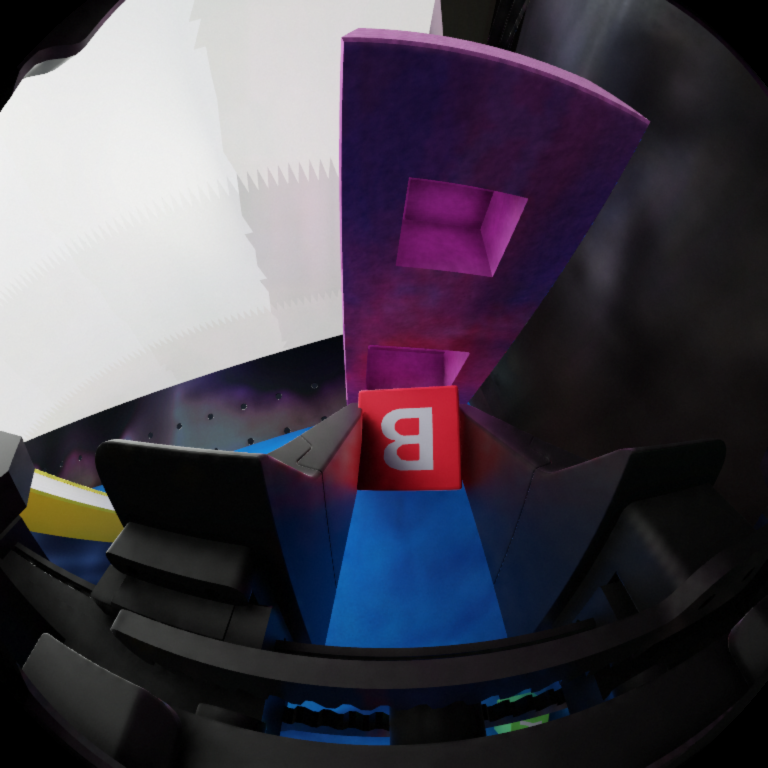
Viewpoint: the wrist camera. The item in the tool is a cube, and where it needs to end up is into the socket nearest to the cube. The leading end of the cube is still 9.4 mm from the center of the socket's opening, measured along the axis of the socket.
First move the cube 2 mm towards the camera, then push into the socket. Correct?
Not yet. Swing the cube's tail end 7 degrees towards the camera, pivoting on its leading end. Turn it 16 degrees clockwise, as seen from its tail end. Then make that move, and guide it straight in.

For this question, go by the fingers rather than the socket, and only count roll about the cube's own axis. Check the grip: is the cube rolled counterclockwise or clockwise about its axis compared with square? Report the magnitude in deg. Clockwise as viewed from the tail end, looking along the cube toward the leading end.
counterclockwise, 13 degrees

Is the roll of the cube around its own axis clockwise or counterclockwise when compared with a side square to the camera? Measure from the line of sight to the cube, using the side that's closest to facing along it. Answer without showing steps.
counterclockwise
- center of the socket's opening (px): (412, 372)
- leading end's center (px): (413, 400)
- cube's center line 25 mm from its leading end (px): (414, 475)
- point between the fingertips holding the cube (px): (403, 419)
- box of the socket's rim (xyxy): [365, 344, 470, 394]
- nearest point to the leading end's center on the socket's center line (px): (412, 397)
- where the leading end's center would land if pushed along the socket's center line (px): (413, 375)
